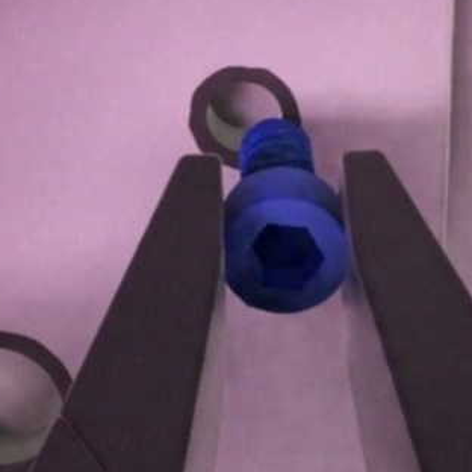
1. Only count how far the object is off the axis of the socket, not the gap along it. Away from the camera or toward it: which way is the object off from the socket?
away
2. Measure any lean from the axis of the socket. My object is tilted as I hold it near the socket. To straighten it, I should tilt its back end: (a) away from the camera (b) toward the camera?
b
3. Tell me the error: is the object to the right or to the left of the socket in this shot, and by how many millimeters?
To the right, 3.6 millimeters
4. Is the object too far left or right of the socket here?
right
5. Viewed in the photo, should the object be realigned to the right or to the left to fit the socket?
Left
